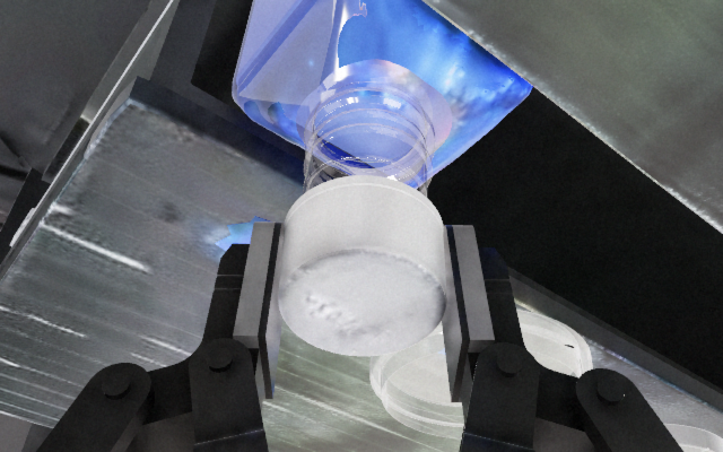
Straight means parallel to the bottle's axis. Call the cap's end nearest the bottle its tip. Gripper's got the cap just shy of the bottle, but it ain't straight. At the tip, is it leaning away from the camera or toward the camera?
Away

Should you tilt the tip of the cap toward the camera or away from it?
toward

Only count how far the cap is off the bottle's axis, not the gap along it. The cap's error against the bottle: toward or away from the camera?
Toward

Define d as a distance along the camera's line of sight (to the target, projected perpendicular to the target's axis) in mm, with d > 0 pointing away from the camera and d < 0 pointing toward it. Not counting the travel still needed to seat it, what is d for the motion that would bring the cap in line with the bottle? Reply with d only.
3.8
